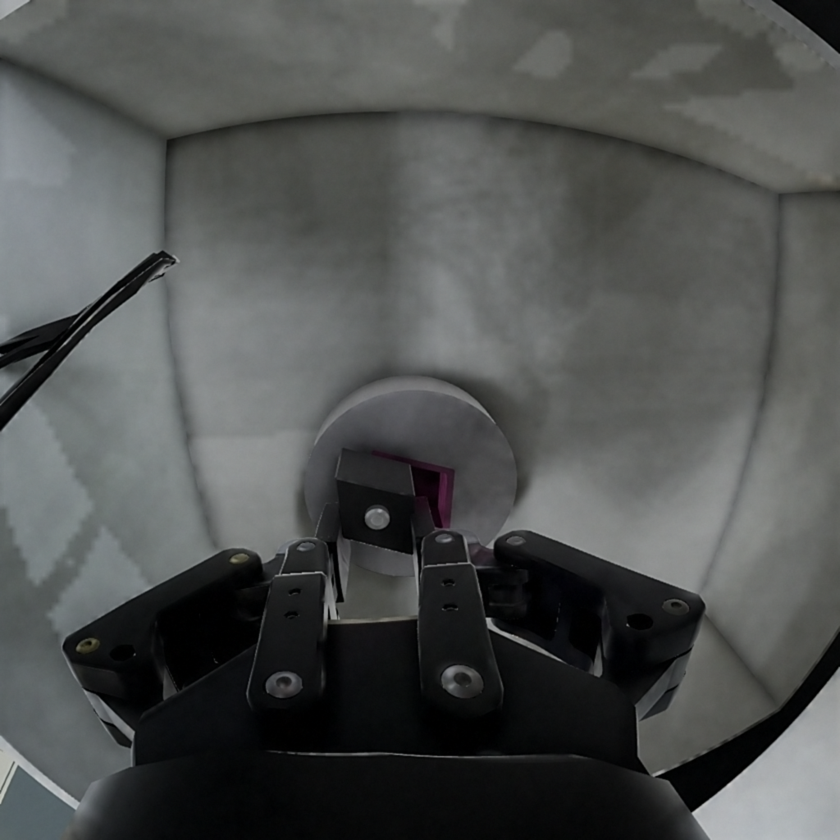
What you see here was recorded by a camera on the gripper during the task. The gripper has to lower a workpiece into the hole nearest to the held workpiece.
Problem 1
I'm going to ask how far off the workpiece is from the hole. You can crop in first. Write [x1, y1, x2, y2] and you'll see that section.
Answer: [260, 380, 480, 600]
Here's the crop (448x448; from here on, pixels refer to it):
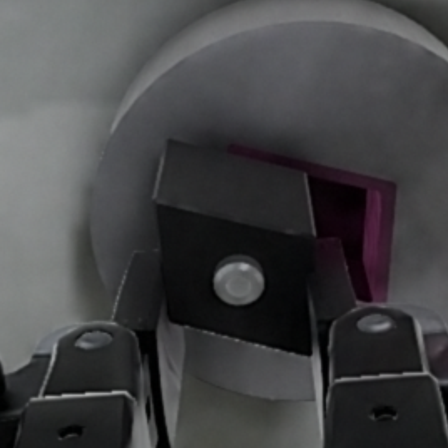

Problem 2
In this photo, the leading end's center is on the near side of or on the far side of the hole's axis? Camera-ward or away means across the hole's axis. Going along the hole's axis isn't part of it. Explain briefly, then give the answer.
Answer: Leading end at (236, 213), hole at (310, 236)
Gap along the axis ≈ 4.2 mm
Pushed straight in, it lands at (236, 203)
Its miss has a component of 38.8 px to the near side
Scale that way ≈ 4.49 px/mm
Offset = 38.8 / 4.49 = 8.6 mm
Answer: near side

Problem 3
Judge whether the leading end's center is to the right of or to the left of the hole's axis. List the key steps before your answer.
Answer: Leading end at (236, 213), hole at (310, 236)
Gap along the axis ≈ 4.2 mm
Pushed straight in, it lands at (236, 203)
Its miss has a component of 71.2 px left
Scale that way ≈ 5.15 px/mm
Offset = 71.2 / 5.15 = 13.8 mm
Answer: left
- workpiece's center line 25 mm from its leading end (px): (235, 285)
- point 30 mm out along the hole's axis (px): (325, 325)
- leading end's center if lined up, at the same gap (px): (312, 247)
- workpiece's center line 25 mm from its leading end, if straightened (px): (236, 286)
